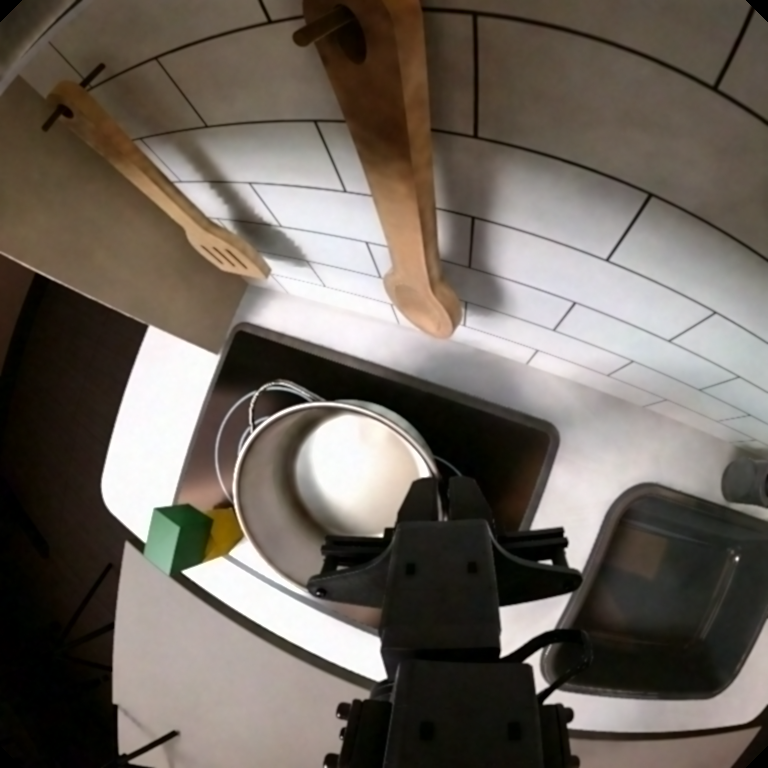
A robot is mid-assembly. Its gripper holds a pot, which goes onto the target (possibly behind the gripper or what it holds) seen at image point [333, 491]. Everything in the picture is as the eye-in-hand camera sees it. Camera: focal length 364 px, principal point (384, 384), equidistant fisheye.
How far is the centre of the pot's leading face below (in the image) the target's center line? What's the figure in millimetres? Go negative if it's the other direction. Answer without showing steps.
-3
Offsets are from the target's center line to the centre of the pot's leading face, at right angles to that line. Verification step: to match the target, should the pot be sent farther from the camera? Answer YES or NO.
YES
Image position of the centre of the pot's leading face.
(355, 480)
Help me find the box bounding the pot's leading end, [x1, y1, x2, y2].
[288, 409, 428, 542]
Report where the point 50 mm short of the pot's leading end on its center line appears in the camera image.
(333, 513)
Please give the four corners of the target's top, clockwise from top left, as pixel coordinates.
(237, 328), (553, 434), (457, 658), (173, 516)
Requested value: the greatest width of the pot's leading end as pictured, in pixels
144 px
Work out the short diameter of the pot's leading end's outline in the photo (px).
129 px
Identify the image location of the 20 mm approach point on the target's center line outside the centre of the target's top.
(324, 493)
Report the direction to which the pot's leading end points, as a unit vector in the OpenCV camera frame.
[0.16, -0.11, 0.98]
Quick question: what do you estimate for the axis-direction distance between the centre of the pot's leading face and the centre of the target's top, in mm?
18 mm
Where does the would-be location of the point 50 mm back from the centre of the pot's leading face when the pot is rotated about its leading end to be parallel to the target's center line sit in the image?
(330, 486)
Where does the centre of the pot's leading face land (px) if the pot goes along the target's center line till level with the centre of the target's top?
(362, 478)
